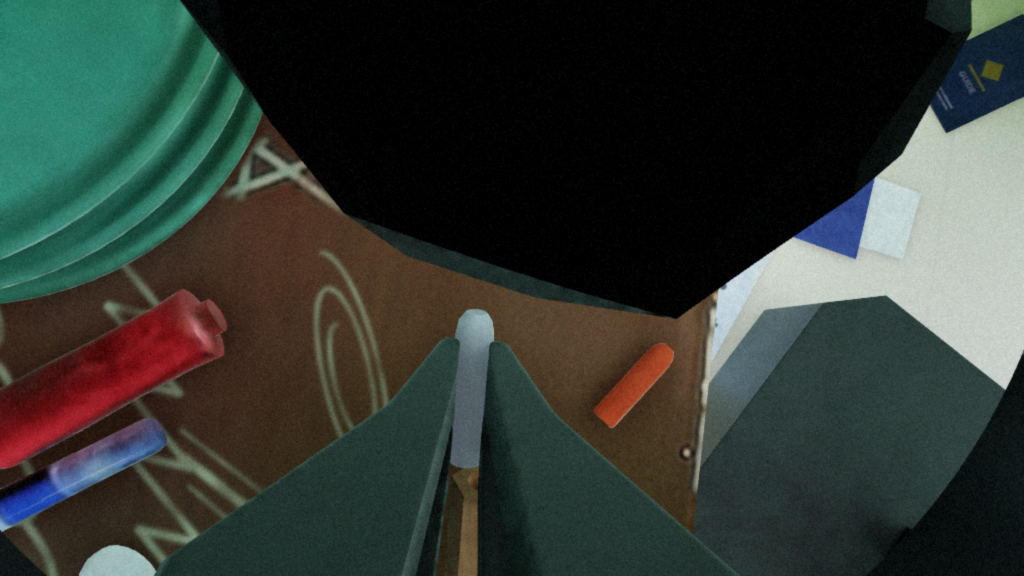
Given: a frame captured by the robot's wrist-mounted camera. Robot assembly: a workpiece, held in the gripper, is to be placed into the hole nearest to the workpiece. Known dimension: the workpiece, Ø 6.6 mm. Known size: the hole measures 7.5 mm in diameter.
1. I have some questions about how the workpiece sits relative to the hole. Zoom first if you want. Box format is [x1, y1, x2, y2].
[330, 240, 610, 520]
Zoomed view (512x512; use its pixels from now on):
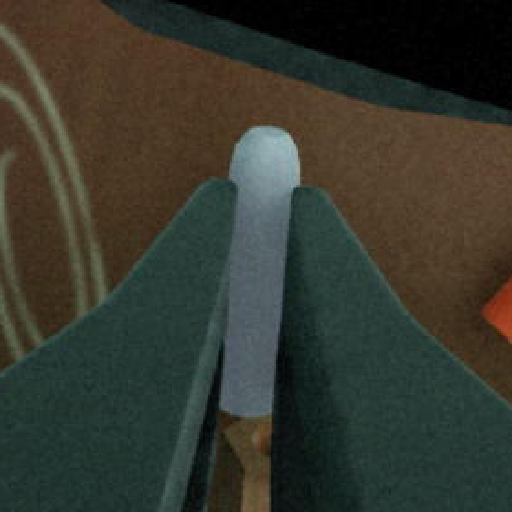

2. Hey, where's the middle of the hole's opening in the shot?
(288,440)

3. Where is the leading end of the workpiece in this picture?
(247,403)

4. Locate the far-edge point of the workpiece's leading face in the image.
(249,388)

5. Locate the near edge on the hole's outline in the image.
(287,462)

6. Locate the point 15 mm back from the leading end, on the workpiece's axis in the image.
(258,261)

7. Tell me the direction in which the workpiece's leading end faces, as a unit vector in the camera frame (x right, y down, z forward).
[-0.08, 0.97, 0.24]

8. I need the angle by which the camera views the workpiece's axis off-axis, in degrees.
63

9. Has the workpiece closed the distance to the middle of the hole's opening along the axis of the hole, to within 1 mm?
no

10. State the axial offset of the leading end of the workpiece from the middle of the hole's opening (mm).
8.3

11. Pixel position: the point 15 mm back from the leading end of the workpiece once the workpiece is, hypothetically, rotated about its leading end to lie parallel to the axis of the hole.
(257,270)

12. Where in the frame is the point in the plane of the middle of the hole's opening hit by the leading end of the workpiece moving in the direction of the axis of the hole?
(242,473)

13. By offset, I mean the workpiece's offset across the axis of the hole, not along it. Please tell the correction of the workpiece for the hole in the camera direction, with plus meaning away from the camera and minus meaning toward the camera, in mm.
+6.1 mm

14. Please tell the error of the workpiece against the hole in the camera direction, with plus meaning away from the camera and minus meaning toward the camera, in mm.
-6.1 mm

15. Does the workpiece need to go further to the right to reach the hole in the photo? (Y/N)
Y

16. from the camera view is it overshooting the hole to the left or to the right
to the left

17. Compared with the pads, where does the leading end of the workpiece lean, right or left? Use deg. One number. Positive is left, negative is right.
-1

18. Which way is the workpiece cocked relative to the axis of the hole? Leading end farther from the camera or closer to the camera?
closer

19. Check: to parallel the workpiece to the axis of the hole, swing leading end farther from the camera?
yes
